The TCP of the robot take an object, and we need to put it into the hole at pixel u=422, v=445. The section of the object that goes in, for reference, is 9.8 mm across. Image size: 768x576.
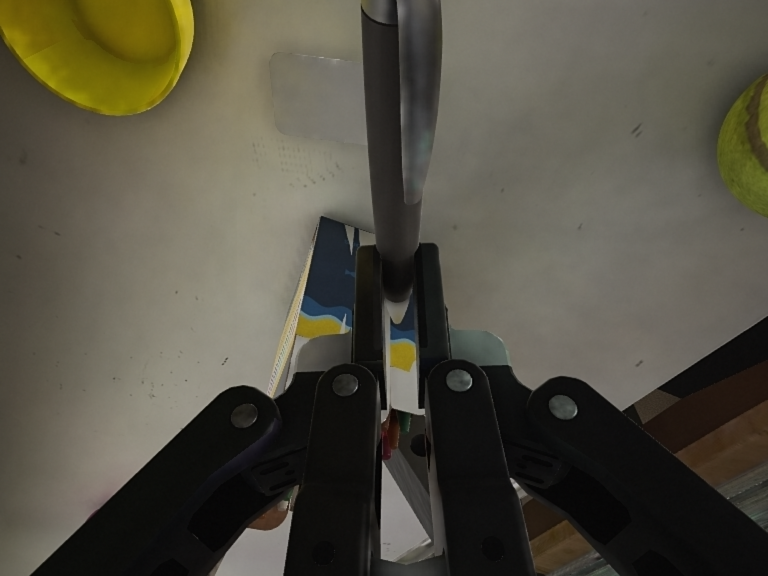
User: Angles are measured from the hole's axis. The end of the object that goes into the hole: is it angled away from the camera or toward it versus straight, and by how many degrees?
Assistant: Away from the camera, 23°

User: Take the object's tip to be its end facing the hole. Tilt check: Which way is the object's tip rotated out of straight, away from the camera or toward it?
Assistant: The tip is rotated 23° away from the camera.

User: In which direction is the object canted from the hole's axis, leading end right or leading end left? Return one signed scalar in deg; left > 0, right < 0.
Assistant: 1

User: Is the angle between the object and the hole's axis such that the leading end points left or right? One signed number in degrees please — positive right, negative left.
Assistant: -1

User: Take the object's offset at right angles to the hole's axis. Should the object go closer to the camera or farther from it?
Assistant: Farther

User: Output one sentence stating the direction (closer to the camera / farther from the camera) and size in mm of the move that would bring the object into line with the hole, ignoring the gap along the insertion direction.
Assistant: Move it 10.5 mm farther from the camera.

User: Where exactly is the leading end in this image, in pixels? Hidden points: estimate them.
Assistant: (397, 319)

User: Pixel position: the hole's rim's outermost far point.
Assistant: (422, 434)

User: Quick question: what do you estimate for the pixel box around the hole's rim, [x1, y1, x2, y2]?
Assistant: [409, 434, 435, 456]

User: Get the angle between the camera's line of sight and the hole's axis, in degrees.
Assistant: 31°

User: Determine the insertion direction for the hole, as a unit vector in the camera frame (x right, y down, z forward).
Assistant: [0.02, 0.76, 0.65]

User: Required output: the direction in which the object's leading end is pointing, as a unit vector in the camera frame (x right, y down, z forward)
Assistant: [0.03, 0.43, 0.90]

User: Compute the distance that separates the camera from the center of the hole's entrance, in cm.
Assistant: 25.1 cm

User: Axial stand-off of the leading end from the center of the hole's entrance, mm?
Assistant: 97.1 mm

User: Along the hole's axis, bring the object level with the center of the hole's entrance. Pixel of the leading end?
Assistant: (396, 463)

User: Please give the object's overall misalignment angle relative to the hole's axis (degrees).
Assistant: 23°
